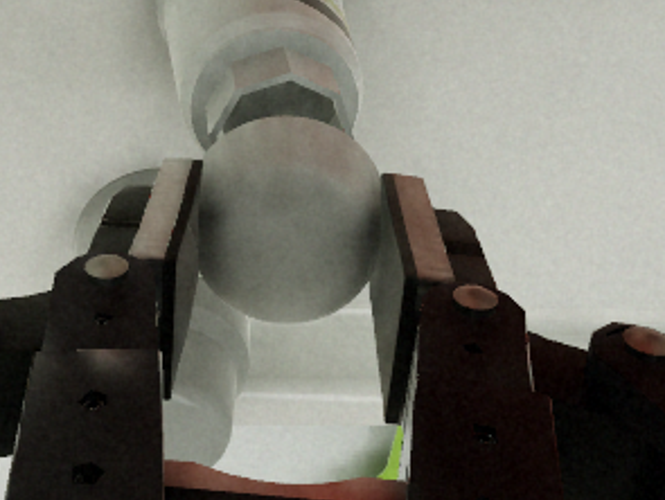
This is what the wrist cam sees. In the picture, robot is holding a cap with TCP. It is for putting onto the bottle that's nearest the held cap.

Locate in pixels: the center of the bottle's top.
(282,138)
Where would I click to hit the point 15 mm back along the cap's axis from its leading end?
(284,254)
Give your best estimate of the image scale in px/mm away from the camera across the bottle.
4.8
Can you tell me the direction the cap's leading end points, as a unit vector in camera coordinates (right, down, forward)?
[0.05, -0.41, 0.91]
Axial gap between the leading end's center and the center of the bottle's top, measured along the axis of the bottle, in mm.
15.1 mm
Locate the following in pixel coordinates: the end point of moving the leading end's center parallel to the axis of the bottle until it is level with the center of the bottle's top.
(276,155)
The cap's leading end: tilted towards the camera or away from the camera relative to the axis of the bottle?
away
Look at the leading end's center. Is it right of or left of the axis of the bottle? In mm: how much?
left, 1.7 mm
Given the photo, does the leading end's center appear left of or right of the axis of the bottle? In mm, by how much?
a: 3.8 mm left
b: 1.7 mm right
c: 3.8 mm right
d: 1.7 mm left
d
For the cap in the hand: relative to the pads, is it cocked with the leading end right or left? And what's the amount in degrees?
0°
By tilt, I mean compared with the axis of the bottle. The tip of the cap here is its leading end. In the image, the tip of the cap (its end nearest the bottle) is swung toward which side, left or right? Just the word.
right
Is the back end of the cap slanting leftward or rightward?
It slants leftward.
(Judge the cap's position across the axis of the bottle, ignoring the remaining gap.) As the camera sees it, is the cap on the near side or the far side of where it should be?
the far side
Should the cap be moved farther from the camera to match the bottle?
No
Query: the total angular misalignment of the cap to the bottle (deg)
9°
